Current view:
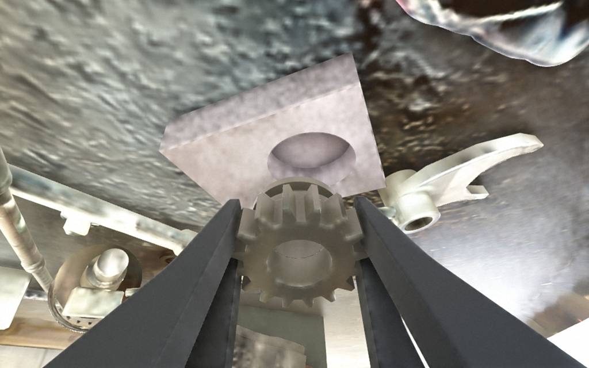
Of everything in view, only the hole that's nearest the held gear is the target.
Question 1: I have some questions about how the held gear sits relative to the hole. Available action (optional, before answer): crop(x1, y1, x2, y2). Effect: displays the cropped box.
crop(150, 70, 400, 320)
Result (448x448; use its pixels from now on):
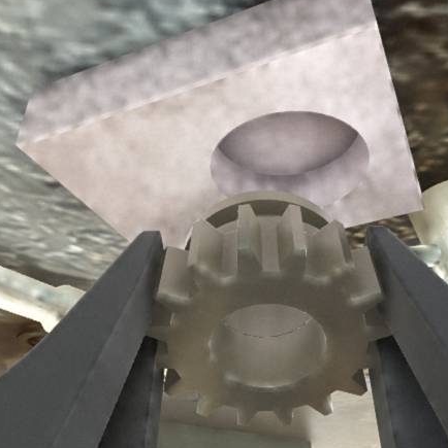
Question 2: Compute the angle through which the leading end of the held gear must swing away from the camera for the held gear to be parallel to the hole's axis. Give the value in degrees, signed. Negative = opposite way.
-22
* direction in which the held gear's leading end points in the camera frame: [-0.02, -0.54, 0.84]
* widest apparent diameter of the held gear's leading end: 160 px
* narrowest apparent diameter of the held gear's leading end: 126 px
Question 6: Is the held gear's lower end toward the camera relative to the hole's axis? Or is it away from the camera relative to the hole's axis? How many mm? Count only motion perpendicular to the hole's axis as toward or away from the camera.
away, 6.3 mm
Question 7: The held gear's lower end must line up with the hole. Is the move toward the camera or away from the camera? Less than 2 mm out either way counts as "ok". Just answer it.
toward
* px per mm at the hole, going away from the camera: 3.3
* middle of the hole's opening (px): (289, 168)
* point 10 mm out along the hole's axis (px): (293, 210)
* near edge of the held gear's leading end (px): (258, 190)
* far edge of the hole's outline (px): (290, 212)
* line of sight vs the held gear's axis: 38 deg
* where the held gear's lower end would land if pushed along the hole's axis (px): (261, 189)
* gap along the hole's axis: 16.3 mm
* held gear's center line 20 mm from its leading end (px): (267, 338)
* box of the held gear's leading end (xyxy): [184, 190, 344, 317]
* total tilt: 22 deg
